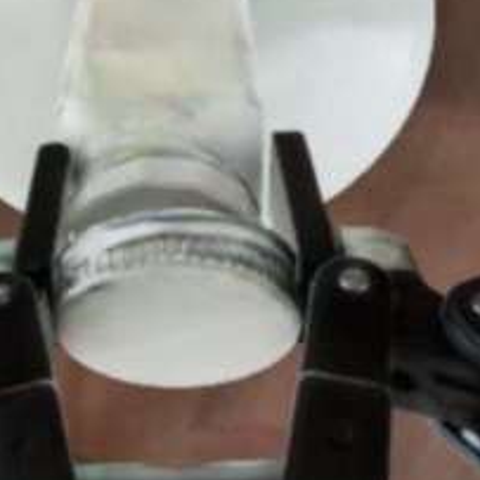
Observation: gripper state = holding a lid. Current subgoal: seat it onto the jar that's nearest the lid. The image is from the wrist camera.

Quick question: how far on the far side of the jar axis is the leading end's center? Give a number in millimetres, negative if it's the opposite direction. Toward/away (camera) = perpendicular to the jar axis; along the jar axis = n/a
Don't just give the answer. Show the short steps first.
Leading end at (176, 281), jar at (161, 258)
Gap along the axis ≈ 7.3 mm
Pushed straight on, it lands at (176, 252)
Its miss has a component of 6.1 px toward the camera
Scale that way ≈ 3.83 px/mm
Offset = 6.1 / 3.83 = 1.6 mm
So: -1.6

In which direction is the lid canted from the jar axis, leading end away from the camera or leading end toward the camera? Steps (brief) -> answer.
Leading end at (176, 281)
10 mm back along its center line: (177, 332)
If it were straight, that would be at (177, 326)
The difference has a component of 7.2 px away from the camera
At about 3.92 px/mm, that's 7.2 / 3.92 = 1.8 mm
Its back end leans asin(1.8 / 10) = 10° that way, so its leading end points toward the camera
So: toward

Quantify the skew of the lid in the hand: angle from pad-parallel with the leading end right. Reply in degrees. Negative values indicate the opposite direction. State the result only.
1

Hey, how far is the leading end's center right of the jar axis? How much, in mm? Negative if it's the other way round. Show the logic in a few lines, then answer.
Leading end at (176, 281), jar at (161, 258)
Gap along the axis ≈ 7.3 mm
Pushed straight on, it lands at (176, 252)
Its miss has a component of 14.5 px right
Scale that way ≈ 5.36 px/mm
Offset = 14.5 / 5.36 = 2.7 mm
So: 2.7
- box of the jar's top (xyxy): [60, 180, 264, 325]
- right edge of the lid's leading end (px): (301, 282)
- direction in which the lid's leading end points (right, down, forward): [0.02, -0.71, 0.71]
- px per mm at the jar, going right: 5.3
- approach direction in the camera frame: [0.03, -0.56, 0.83]
